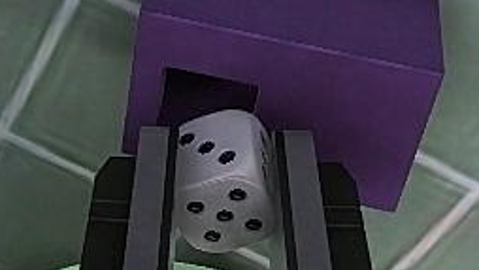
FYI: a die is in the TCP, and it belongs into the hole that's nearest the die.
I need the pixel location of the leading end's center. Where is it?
(223, 146)

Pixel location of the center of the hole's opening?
(204, 113)

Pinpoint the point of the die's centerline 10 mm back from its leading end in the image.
(224, 185)

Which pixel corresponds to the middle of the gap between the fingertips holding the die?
(223, 193)

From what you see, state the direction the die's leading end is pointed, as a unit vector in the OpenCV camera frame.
[0.01, -0.54, 0.84]

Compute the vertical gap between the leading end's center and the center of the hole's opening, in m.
0.0024

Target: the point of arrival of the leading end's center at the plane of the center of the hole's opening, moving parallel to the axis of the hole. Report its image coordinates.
(225, 137)

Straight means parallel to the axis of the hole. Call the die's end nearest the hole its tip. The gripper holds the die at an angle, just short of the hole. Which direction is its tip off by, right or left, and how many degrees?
Left, 8.3 degrees

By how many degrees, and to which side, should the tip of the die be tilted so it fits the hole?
8.3° to the right

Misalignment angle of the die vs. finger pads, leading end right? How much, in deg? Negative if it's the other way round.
-0.2

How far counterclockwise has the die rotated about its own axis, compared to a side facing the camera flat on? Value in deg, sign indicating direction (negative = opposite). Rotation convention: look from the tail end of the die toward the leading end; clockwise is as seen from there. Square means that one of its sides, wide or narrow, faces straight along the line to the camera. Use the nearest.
21.3

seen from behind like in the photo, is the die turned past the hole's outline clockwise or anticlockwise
anticlockwise

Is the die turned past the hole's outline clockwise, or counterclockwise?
counterclockwise

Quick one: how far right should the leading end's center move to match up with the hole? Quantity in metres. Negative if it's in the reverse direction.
-0.0047

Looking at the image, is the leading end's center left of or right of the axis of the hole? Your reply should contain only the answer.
right

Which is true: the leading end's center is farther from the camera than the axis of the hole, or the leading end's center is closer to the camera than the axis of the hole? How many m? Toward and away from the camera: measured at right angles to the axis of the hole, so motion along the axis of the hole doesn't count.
0.0045 m farther
